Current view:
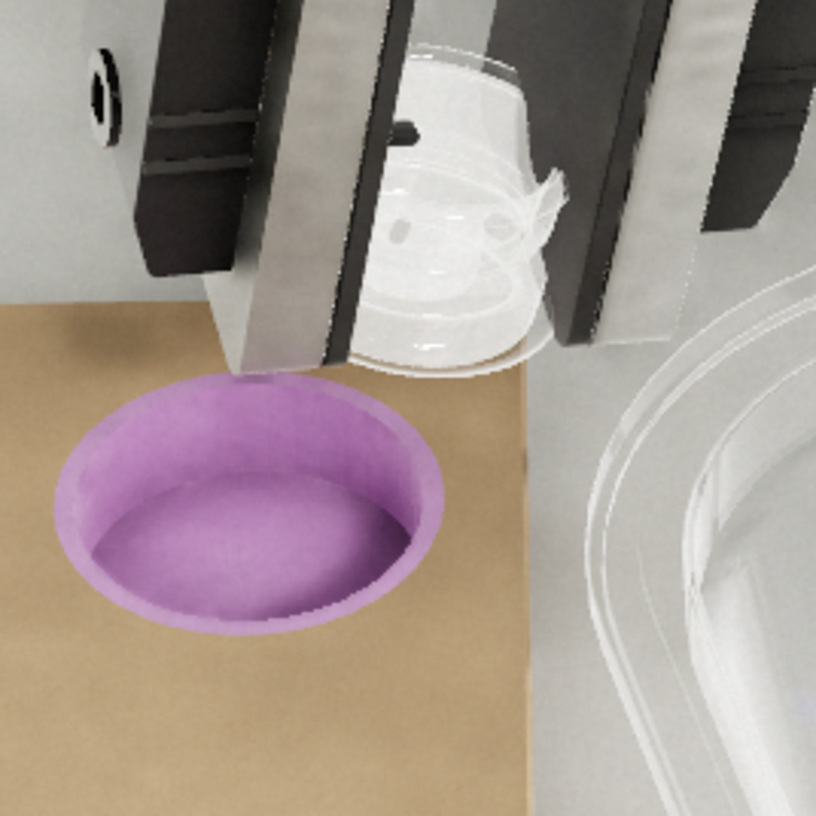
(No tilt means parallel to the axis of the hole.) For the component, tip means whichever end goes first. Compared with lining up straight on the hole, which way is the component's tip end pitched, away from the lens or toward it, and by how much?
Toward the lens, 6°

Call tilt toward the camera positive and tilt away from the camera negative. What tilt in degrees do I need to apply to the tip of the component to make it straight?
-6°

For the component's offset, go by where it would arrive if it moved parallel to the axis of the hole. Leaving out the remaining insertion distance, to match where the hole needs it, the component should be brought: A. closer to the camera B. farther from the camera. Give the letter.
A

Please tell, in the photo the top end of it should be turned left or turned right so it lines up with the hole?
left

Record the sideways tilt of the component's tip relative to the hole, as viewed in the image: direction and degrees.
Left, 11°

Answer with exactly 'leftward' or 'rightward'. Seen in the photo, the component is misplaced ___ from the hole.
rightward
